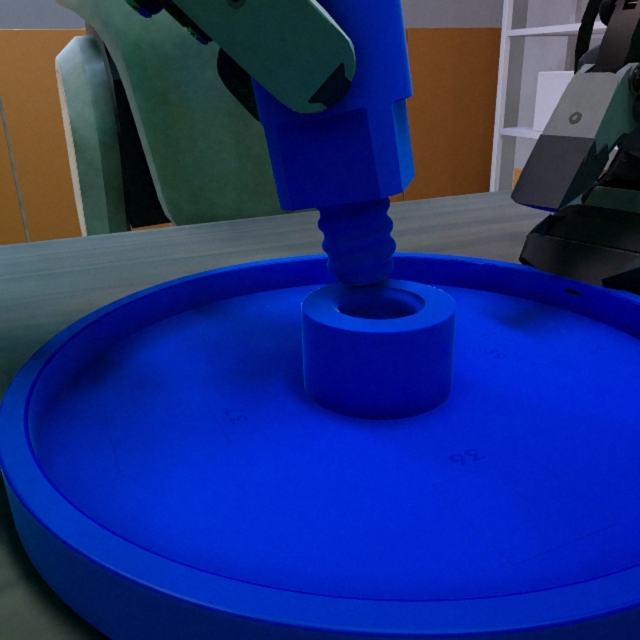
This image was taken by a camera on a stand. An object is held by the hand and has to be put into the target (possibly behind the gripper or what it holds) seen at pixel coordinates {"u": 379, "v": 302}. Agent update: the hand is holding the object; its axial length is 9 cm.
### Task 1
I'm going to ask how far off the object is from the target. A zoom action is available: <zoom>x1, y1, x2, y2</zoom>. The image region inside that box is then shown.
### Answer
<zoom>190, 70, 490, 370</zoom>
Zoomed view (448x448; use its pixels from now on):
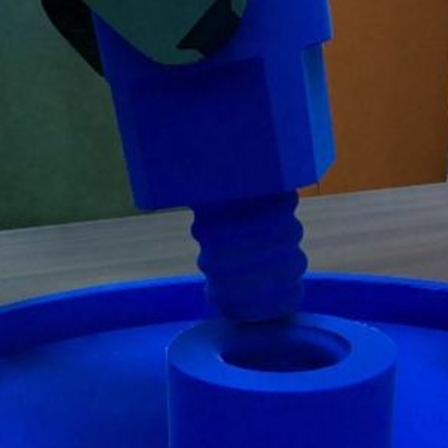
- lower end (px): (261, 308)
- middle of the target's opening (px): (282, 346)
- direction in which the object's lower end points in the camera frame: [0.18, 0.92, 0.33]
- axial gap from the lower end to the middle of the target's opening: 2 mm
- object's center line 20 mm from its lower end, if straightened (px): (262, 212)
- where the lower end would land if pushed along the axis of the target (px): (261, 318)

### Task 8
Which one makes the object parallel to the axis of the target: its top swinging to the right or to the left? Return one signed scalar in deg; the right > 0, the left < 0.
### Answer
9

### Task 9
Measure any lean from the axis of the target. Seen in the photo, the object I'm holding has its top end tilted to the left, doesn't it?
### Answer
Yes

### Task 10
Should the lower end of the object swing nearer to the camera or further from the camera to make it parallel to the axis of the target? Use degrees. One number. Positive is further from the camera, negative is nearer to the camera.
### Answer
1

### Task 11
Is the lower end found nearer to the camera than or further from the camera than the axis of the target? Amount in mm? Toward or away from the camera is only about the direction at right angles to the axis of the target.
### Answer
further, 16 mm
